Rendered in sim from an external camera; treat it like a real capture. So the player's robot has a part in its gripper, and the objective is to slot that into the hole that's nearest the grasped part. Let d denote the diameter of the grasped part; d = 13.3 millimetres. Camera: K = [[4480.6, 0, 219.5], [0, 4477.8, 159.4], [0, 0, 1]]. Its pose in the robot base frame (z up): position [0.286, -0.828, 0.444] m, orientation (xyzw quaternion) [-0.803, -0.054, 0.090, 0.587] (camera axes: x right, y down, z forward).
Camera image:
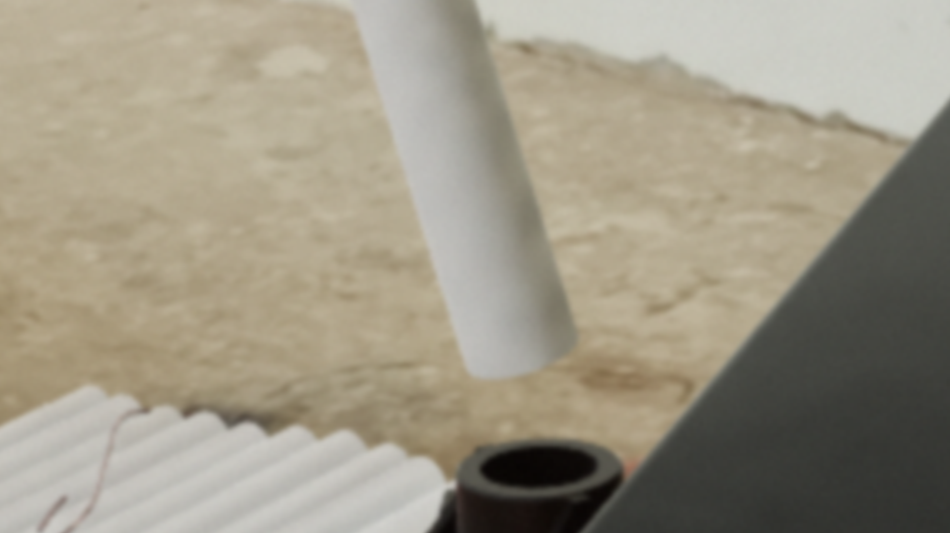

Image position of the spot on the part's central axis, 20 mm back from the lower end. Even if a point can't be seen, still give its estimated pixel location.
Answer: (473, 194)

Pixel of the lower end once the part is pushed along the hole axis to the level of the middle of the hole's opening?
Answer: (529, 459)

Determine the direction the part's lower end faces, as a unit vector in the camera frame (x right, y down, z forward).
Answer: [0.30, 0.91, 0.30]

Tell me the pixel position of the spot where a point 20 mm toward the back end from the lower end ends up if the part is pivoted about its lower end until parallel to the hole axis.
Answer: (511, 186)

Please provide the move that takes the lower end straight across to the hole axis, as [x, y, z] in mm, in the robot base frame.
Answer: [1.5, -2.9, 0.0]

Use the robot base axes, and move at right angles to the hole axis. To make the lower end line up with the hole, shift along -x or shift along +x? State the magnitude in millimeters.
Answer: 1.5 mm +x

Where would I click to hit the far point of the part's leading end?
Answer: (520, 331)

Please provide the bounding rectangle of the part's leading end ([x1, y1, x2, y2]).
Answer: [466, 326, 578, 379]

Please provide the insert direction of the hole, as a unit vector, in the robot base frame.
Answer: [0.00, 0.00, -1.00]

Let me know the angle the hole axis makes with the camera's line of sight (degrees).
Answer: 69

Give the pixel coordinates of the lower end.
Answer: (522, 352)

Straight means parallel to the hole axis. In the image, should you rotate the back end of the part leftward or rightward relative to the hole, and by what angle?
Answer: Rightward, 13°

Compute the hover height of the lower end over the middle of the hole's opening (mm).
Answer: 13.0

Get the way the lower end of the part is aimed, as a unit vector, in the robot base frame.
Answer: [0.21, 0.06, -0.98]

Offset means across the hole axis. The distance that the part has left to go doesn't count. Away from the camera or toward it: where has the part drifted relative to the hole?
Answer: Away from it

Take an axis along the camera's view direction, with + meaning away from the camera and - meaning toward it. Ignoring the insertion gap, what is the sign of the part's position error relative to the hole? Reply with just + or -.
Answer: +

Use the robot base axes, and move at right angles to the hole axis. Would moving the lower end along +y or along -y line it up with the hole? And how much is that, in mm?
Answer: 2.9 mm -y

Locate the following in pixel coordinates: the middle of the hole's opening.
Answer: (539, 468)
